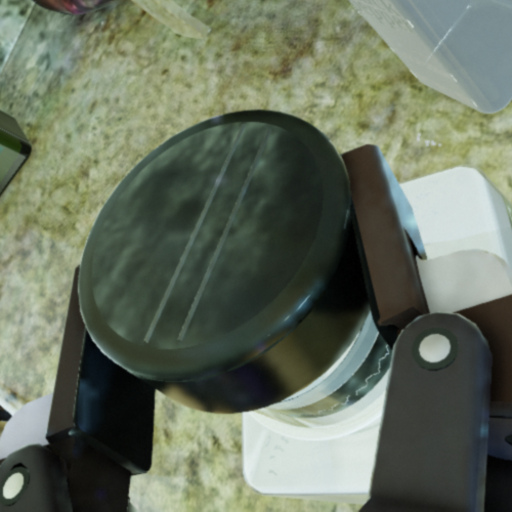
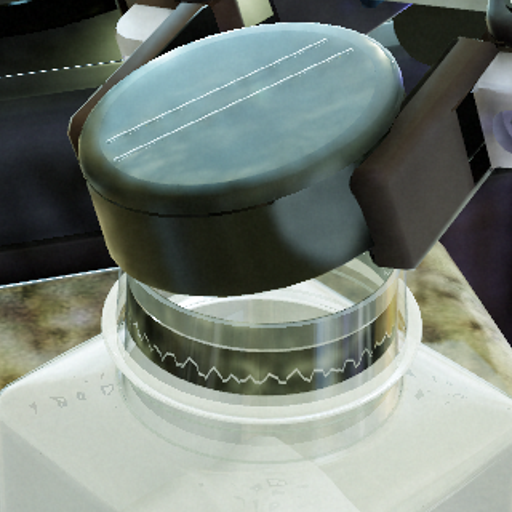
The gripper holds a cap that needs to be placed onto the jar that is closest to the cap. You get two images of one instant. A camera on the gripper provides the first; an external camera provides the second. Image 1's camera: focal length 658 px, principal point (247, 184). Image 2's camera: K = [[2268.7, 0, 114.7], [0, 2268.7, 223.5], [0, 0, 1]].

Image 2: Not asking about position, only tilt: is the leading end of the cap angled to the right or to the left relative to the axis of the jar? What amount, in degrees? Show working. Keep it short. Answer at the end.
Leading end at (262, 201)
10 mm back along its center line: (249, 152)
If it were straight, that would be at (263, 151)
The difference has a component of 14.7 px to the left
At about 6.02 px/mm, that's 14.7 / 6.02 = 2.4 mm
Its back end leans asin(2.4 / 10) = 14° that way, so its leading end points to the right
=> 14 degrees right
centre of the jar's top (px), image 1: (273, 288)
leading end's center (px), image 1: (249, 276)
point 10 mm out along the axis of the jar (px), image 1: (243, 274)
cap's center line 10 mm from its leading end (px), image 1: (225, 250)
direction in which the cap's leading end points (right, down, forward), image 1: [0.45, 0.57, 0.69]
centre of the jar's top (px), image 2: (262, 243)
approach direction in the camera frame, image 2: [0.02, 0.83, 0.56]
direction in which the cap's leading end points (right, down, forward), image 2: [0.26, 0.81, 0.52]
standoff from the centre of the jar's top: 8.5 mm
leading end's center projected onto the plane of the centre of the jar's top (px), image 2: (261, 243)
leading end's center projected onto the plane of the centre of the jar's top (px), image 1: (274, 287)
